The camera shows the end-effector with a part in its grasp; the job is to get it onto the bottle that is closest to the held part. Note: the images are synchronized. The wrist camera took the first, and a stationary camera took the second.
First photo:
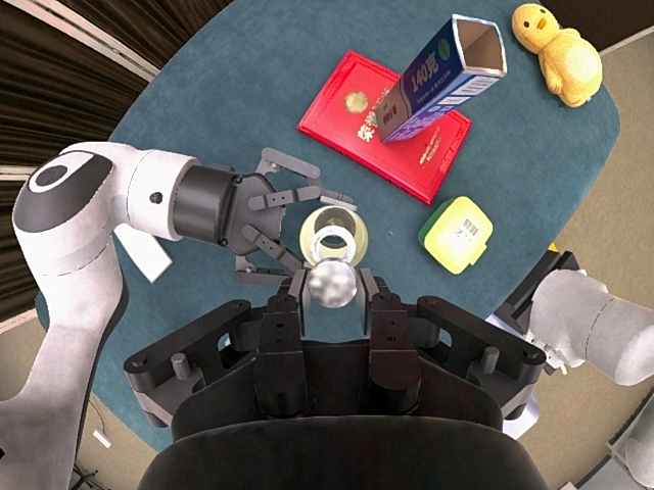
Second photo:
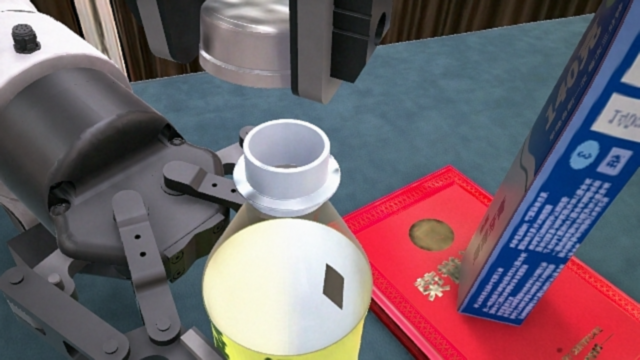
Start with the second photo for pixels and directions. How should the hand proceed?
Tilt the part's tail end 4.6° left and 8.0° towards the camera, pivoting on its leading end. Shift the part 5.8 mm right and 11.3 mm away from the camera. Then guide it straight on.
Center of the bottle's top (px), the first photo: (332, 250)
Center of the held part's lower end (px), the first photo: (333, 281)
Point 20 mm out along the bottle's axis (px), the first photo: (332, 255)
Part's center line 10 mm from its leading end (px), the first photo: (333, 283)
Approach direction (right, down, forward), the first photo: [0.03, -0.14, 0.99]
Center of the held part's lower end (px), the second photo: (262, 62)
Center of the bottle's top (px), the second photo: (286, 143)
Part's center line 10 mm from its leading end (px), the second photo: (264, 19)
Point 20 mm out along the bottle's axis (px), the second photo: (286, 82)
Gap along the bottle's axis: 32.2 mm
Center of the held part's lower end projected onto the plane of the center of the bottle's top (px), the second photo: (266, 169)
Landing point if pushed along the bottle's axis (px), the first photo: (333, 268)
